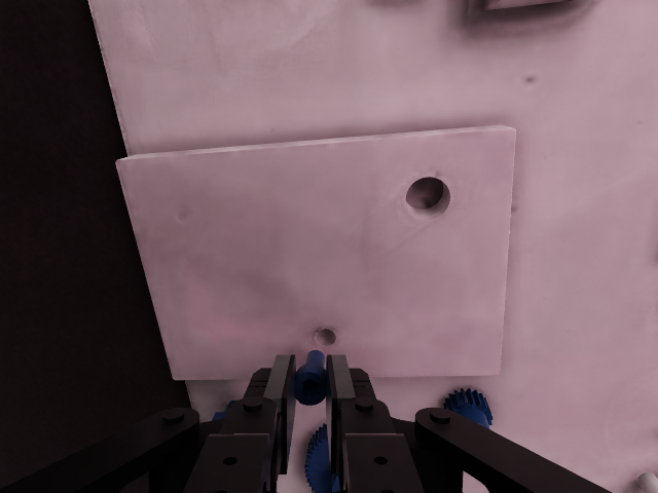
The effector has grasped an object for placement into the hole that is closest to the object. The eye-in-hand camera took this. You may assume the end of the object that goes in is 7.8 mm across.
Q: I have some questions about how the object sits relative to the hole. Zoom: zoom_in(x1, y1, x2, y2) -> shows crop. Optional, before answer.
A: zoom_in(270, 290, 390, 410)
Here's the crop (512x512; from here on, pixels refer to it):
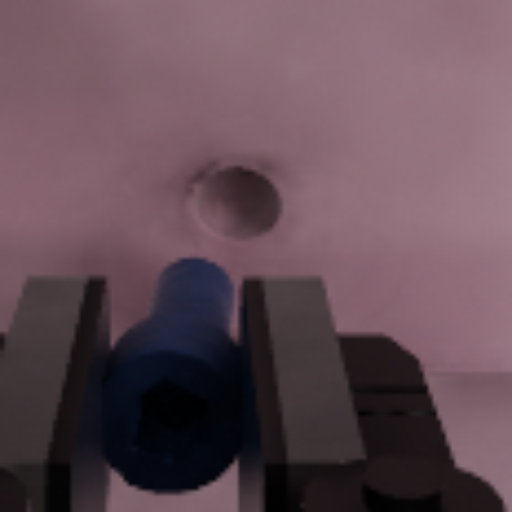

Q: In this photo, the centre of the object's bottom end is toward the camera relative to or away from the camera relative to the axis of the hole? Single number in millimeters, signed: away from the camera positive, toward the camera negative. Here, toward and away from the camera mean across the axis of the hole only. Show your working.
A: Leading end at (194, 294), hole at (237, 205)
Gap along the axis ≈ 13.4 mm
Pushed straight in, it lands at (210, 214)
Its miss has a component of 14.7 px away from the camera
Scale that way ≈ 8.32 px/mm
Offset = 14.7 / 8.32 = 1.8 mm
=> +1.8

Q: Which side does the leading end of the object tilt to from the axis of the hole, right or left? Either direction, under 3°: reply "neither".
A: neither

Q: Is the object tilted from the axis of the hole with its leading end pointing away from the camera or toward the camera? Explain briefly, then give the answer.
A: If it were straight, the object would be seen about 37° from end-on
It's seen about 22° from end-on
Its rear end leans 37 - 22 = 15° toward the camera, so its leading end points away from the camera
=> away
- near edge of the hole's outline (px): (244, 170)
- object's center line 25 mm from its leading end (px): (170, 414)
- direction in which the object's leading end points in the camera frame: [0.05, -0.12, 0.99]
